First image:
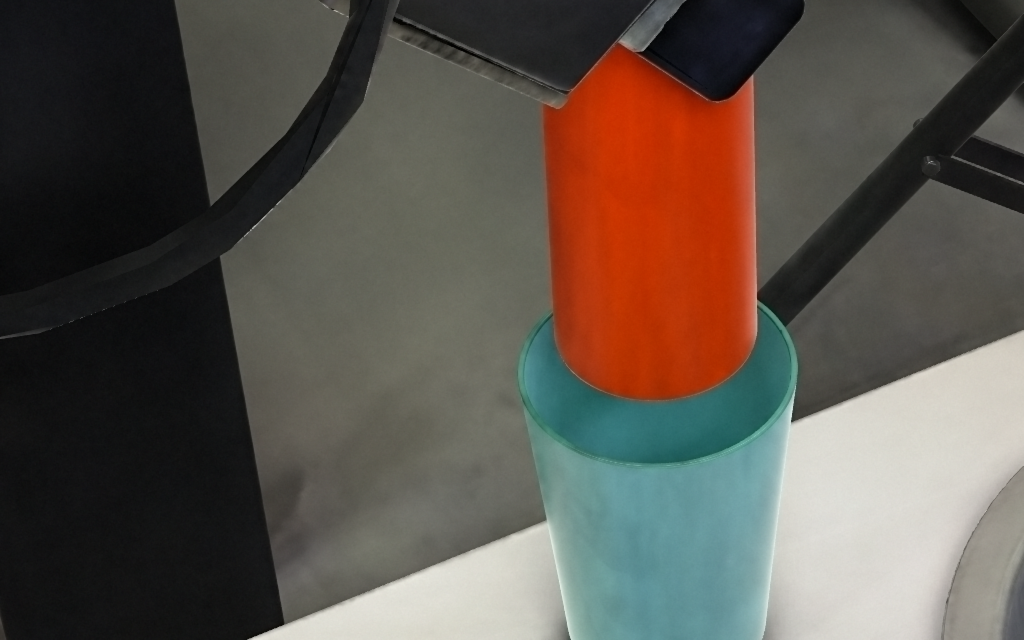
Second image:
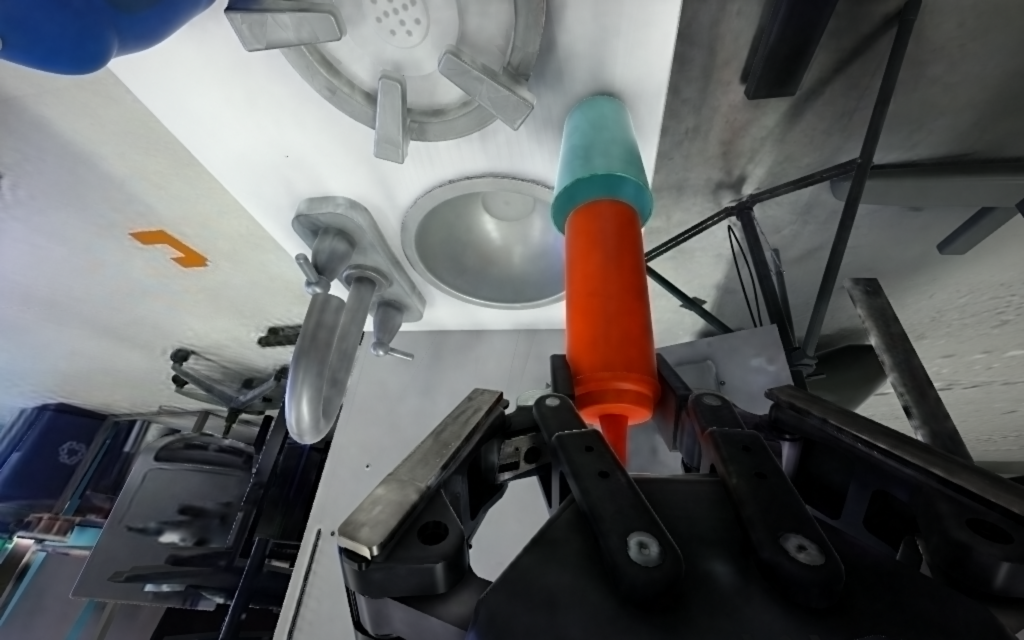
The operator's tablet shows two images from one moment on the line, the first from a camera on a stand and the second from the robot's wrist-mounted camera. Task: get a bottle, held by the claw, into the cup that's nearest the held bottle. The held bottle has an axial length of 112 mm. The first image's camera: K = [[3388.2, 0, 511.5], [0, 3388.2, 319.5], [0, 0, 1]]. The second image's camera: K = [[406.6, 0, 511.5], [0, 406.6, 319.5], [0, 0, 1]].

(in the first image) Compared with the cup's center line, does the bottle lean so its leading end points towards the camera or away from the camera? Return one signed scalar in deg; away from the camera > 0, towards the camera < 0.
-1
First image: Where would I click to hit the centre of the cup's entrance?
(657, 366)
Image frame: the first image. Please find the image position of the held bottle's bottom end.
(655, 333)
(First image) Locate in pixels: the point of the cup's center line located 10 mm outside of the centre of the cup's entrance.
(655, 325)
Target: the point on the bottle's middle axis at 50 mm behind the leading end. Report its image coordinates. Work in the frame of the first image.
(648, 109)
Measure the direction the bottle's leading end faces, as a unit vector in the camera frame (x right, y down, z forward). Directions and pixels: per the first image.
[0.05, 0.73, 0.68]
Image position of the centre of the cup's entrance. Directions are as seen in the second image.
(600, 213)
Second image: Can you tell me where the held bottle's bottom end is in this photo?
(601, 224)
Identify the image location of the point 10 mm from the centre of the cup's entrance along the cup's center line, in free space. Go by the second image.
(601, 228)
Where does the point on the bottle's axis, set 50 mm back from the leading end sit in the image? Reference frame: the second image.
(607, 315)
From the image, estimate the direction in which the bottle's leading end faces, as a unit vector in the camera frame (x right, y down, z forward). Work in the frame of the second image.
[0.06, -0.87, 0.49]
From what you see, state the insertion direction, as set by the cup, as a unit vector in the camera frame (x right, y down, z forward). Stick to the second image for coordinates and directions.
[0.08, -0.86, 0.50]
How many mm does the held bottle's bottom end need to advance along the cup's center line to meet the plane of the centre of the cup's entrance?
7.7 mm
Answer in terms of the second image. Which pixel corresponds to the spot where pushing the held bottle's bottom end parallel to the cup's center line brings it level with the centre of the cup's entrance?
(601, 213)
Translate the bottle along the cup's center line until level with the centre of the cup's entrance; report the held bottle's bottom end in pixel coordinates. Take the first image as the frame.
(656, 365)
